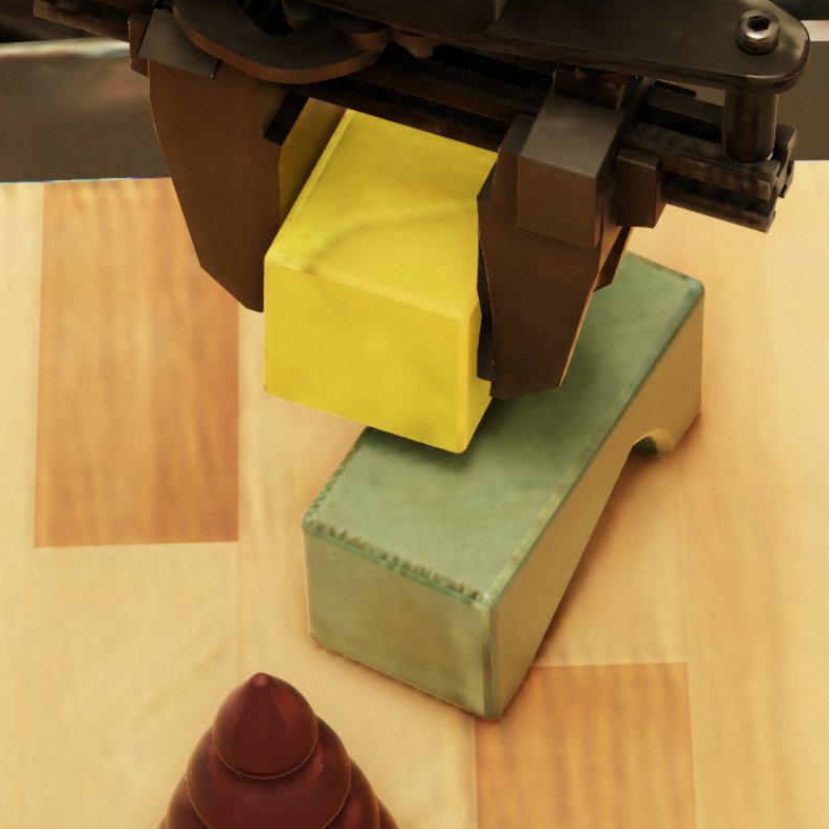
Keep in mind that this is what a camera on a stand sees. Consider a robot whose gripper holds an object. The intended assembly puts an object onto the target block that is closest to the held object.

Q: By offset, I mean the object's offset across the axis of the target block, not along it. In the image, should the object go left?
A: No

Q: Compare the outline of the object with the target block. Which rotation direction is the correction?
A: Clockwise

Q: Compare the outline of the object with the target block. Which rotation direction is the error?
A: Counterclockwise

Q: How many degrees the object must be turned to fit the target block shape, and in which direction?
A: 7° clockwise

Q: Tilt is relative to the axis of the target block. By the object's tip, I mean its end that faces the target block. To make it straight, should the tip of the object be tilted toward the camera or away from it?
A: The tip should be tilted 3° away from the camera.

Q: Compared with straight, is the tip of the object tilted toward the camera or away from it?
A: The tip is tilted 3° toward the camera.

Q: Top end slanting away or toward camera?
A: away

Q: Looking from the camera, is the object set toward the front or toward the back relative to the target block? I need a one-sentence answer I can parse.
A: It is set toward the back.
